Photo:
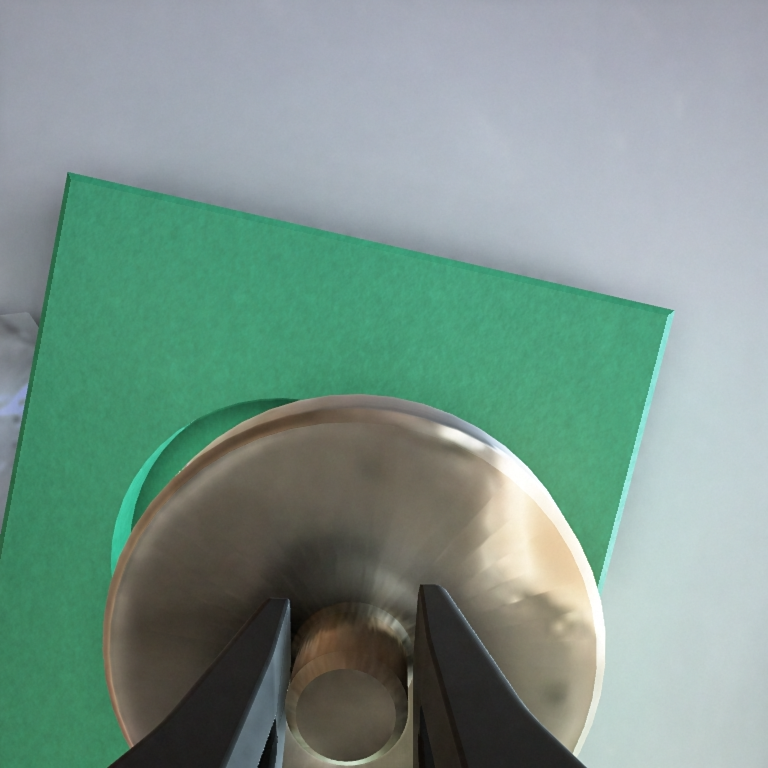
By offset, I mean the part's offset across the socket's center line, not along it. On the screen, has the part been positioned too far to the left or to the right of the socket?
It has been positioned too far to the right.
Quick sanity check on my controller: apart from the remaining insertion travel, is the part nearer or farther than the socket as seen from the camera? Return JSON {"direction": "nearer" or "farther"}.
{"direction": "nearer"}
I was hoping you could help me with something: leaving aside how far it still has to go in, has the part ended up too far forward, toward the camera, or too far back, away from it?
forward
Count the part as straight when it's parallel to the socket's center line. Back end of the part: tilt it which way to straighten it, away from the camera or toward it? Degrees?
Toward the camera, 4°
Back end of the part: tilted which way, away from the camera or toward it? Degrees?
Away from the camera, 4°
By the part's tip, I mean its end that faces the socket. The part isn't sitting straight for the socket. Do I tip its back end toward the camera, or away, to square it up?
Toward
